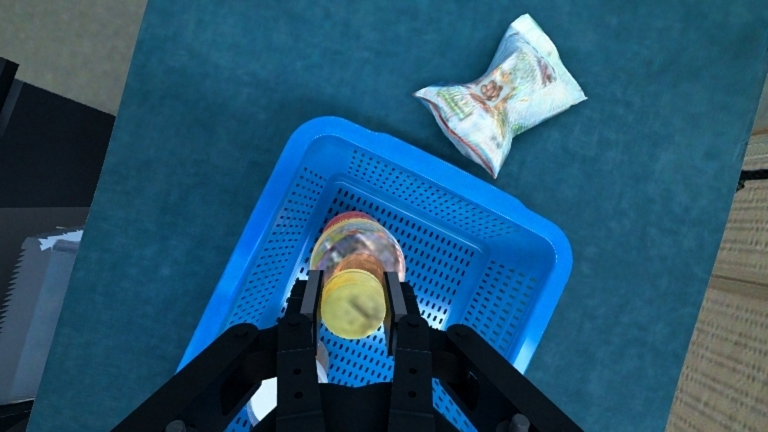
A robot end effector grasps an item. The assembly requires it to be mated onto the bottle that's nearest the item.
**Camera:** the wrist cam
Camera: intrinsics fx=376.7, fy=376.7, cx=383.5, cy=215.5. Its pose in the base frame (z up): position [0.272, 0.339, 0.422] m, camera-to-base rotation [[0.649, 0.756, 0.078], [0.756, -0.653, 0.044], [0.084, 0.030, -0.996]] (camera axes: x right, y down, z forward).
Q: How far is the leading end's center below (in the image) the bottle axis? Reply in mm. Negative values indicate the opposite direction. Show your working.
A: Leading end at [353, 297], bottle at [360, 285]
Gap along the axis ≈ 18.8 mm
Pushed straight on, it lands at [353, 288]
Its miss has a component of 3.1 px toward the bottom of the picture
Scale that way ≈ 1.84 px/mm
Offset = 3.1 / 1.84 = 1.7 mm
So: 1.7
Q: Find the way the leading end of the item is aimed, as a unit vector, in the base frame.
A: [-0.18, 0.15, -0.97]
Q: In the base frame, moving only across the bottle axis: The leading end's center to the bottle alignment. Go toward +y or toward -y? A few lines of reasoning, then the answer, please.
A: Move to the right ≈ 4.2 mm, along [0.65, 0.76, 0.00]
Move toward the bottom of the picture ≈ -1.7 mm, along [0.76, -0.65, 0.00]
y: 4.2 × 0.76 + -1.7 × -0.65 = 4.3 mm
So: +y
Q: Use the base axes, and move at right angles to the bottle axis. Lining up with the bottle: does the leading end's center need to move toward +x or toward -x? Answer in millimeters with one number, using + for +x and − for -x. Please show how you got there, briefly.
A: Move to the right ≈ 4.2 mm, along [0.65, 0.76, 0.00]
Move toward the bottom of the picture ≈ -1.7 mm, along [0.76, -0.65, 0.00]
x: 4.2 × 0.65 + -1.7 × 0.76 = 1.4 mm
So: 1.4
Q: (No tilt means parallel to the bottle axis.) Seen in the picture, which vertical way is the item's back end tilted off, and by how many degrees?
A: Down, 14°
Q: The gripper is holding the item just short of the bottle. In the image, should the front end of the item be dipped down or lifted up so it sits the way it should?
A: down
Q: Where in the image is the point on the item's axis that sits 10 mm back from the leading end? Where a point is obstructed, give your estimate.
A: [353, 307]
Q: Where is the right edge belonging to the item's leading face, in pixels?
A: [384, 296]
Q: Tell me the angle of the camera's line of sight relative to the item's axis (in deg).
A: 27
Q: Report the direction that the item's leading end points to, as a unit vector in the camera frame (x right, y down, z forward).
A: [-0.08, -0.26, 0.96]
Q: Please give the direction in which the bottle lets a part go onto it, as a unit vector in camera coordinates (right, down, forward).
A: [-0.08, -0.03, 1.00]
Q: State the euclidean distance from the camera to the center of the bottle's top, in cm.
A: 20.7 cm
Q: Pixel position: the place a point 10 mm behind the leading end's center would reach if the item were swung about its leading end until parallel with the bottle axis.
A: [353, 302]
